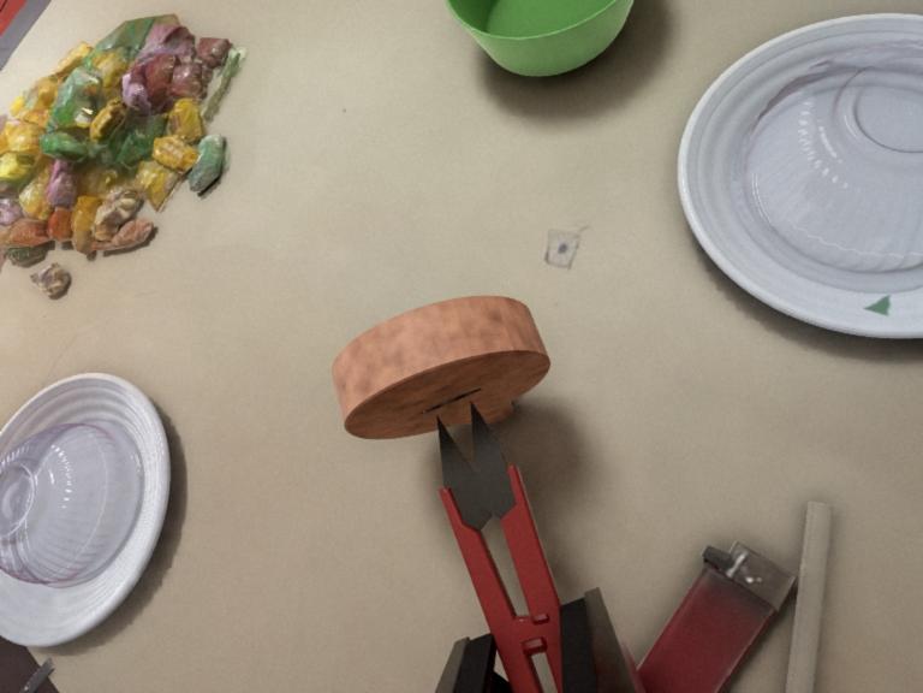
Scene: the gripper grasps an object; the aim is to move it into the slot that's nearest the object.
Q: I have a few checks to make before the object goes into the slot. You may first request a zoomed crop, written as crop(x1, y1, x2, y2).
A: crop(330, 320, 640, 630)
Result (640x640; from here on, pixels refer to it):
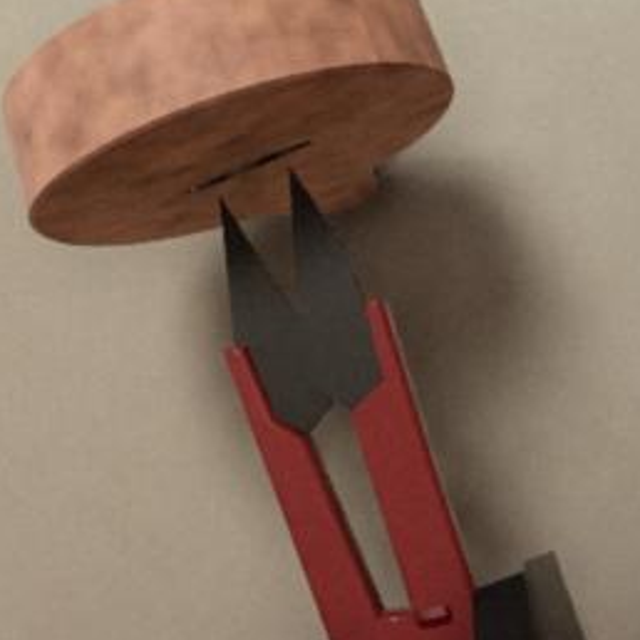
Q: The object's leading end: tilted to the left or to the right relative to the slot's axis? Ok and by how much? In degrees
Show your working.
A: Leading end at (254, 180)
50 mm back along its center line: (368, 518)
If it were straight, that would be at (363, 520)
The difference has a component of 5.5 px to the right
At about 7.34 px/mm, that's 5.5 / 7.34 = 0.7 mm
Its tail end leans asin(0.7 / 50) = 1° that way, so its leading end points to the left
So: 1 degree left
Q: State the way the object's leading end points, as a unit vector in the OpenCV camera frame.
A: [-0.32, -0.88, 0.34]
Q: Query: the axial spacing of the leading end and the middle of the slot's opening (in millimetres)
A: 3.0
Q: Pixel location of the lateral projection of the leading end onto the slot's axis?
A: (254, 185)
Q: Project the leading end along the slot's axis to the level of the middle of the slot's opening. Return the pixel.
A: (248, 162)
